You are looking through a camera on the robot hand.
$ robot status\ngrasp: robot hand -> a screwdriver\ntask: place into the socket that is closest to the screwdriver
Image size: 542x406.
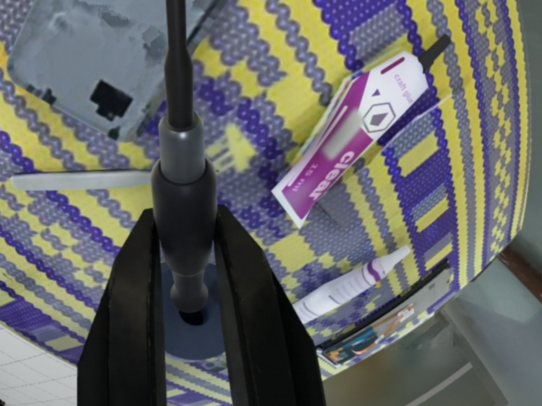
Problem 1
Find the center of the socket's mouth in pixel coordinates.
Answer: [195, 309]

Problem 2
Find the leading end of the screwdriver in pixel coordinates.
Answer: [189, 295]

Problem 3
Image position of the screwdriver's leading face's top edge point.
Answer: [189, 278]

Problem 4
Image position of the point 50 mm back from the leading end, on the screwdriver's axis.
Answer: [187, 252]

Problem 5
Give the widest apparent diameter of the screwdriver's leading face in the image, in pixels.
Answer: 37 px

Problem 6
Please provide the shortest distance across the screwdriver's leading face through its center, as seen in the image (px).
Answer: 34 px

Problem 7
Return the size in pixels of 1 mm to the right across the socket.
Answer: 2.1

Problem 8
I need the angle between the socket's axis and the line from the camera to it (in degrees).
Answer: 13 deg

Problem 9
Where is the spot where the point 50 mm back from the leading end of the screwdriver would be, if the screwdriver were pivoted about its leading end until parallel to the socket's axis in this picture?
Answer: [207, 255]

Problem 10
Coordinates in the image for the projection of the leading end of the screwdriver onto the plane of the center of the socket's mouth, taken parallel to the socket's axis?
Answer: [184, 305]

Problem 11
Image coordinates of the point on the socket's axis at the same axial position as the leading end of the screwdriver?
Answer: [202, 300]

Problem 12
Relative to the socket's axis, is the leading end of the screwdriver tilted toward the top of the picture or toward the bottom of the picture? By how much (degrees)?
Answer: Down, 1 deg

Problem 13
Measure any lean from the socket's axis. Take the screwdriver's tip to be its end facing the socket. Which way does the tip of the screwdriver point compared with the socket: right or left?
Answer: Right

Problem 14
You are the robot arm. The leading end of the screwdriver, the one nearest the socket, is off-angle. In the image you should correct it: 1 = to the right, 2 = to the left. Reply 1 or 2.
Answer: 2

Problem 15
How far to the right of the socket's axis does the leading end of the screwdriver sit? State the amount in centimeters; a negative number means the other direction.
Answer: -0.53

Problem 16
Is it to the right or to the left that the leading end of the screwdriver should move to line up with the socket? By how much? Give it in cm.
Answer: Right, 0.53 cm

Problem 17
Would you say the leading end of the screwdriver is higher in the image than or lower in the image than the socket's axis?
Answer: Higher

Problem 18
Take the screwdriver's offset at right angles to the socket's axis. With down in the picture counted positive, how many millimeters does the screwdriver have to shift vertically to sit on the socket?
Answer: 2.1 mm
